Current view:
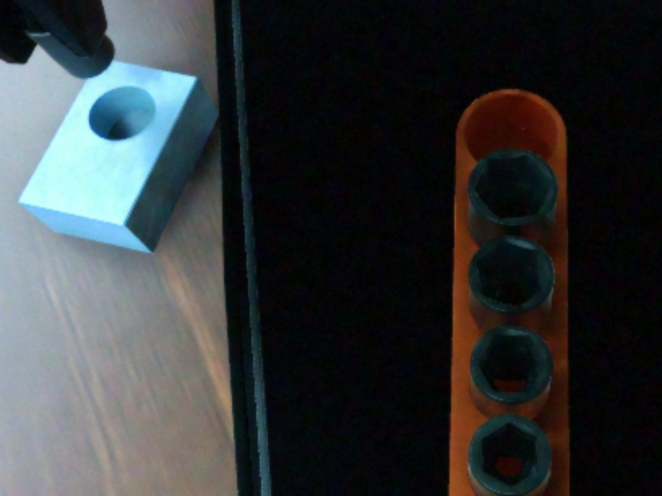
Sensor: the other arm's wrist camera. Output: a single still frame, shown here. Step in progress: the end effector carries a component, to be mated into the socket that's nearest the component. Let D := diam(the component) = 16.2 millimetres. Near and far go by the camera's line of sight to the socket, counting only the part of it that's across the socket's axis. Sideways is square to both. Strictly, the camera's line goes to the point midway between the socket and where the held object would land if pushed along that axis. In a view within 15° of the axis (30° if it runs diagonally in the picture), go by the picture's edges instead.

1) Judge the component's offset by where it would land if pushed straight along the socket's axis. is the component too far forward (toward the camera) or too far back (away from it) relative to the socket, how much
too far back, 5.7 mm
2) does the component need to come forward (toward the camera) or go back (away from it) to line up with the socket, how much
forward, 5.7 mm
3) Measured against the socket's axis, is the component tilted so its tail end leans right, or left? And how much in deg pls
7° left
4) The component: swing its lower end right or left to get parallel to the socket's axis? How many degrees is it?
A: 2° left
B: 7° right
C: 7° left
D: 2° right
C
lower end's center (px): (90, 57)
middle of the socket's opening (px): (122, 113)
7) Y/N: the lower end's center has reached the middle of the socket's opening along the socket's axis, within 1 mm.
no
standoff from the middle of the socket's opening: 17.8 mm
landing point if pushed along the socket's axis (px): (121, 97)
